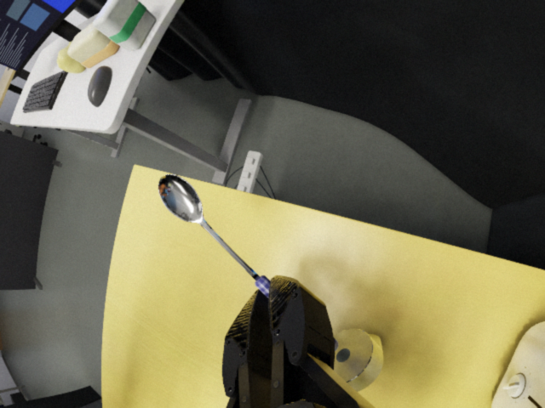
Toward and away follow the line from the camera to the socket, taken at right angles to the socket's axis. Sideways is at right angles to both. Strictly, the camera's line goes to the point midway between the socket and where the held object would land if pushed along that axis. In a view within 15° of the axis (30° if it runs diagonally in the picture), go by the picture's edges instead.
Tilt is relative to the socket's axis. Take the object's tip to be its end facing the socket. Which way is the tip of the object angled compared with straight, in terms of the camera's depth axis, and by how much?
Toward the camera, 9°
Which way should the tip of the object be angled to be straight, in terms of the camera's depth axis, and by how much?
Away from the camera, 9°
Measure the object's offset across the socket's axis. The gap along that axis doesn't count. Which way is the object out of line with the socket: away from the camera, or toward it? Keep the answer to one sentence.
It is out of line away from the camera.
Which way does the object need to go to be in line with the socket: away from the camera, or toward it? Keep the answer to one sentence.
It needs to go toward the camera.
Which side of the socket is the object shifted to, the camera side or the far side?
The far side, 6.0 mm.
